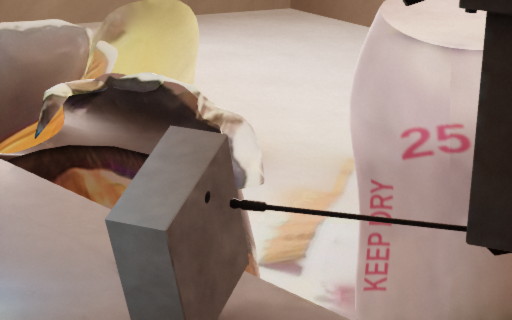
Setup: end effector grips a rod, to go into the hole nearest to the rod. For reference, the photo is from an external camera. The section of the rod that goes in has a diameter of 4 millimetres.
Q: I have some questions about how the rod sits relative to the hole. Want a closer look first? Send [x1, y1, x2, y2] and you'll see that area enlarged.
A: [180, 140, 310, 270]
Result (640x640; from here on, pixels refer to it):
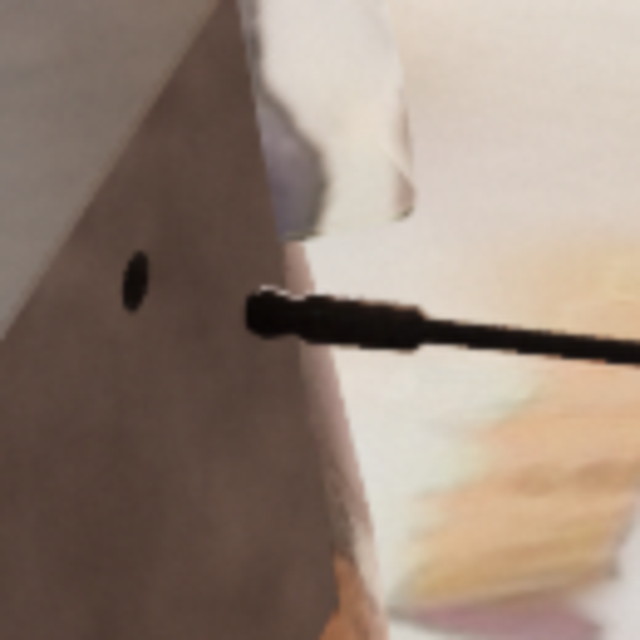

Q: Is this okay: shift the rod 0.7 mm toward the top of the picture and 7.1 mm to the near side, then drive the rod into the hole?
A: Not yet. Tilt the rod's back end 3° toward the bottom of the picture, pivoting on its leading end. Then make that move, and slide it straight in.

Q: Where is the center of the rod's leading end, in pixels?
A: (247, 310)

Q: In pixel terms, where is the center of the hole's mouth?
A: (135, 282)

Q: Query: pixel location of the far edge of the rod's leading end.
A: (256, 312)

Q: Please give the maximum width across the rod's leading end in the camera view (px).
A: 50

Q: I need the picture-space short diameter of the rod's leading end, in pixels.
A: 18

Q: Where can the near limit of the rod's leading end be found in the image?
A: (237, 309)

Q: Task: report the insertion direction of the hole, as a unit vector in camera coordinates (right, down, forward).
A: [-0.92, -0.15, 0.36]

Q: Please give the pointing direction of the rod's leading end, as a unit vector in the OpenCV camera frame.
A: [-0.93, -0.09, 0.36]

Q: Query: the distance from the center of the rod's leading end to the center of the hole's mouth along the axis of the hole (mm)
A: 6.2

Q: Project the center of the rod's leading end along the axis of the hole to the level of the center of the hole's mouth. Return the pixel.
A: (171, 297)

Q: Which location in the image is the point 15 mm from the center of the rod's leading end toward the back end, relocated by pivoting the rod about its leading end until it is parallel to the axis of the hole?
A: (433, 343)
